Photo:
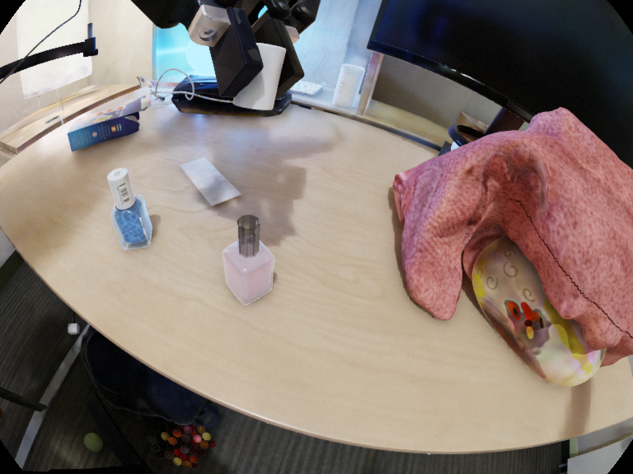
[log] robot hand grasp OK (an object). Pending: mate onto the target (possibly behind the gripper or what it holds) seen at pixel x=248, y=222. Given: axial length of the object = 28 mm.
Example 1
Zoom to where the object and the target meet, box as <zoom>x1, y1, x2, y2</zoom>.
<zoom>80, 0, 380, 300</zoom>
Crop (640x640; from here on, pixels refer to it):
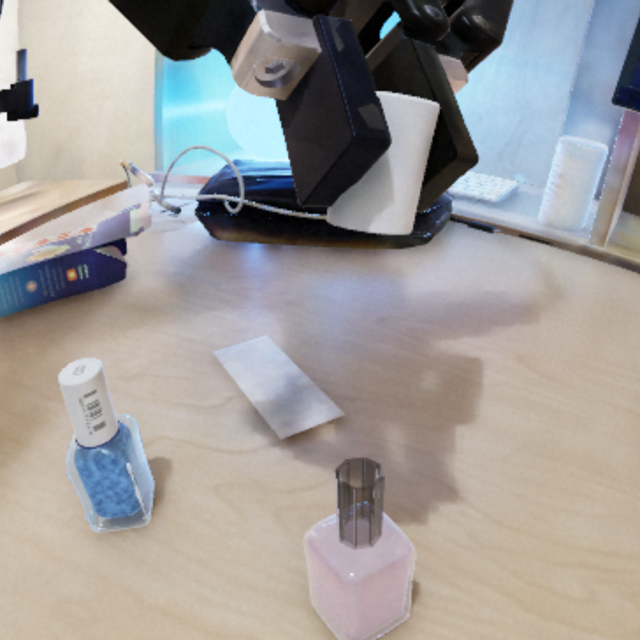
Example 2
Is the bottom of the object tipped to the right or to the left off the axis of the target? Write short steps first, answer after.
Bottom at (369, 225)
20 mm back along its center line: (388, 131)
If it were straight, that would be at (379, 131)
The difference has a component of 9.4 px to the right
At about 5.17 px/mm, that's 9.4 / 5.17 = 1.8 mm
Its upper end leans asin(1.8 / 20) = 5° that way, so its bottom points to the left
Final answer: left
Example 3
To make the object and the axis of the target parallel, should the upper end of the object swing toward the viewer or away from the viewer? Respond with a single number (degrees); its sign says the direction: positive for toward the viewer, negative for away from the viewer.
8
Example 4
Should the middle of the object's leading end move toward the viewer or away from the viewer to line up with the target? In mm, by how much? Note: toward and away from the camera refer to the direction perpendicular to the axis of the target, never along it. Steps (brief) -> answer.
Bottom at (369, 225), target at (359, 473)
Gap along the axis ≈ 65.1 mm
Pushed straight on, it lands at (356, 462)
Its miss has a component of 10.9 px away from the viewer
Scale that way ≈ 2.51 px/mm
Offset = 10.9 / 2.51 = 4.3 mm
Final answer: toward, 4.3 mm
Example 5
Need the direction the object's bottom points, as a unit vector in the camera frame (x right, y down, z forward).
[-0.25, 0.78, 0.57]
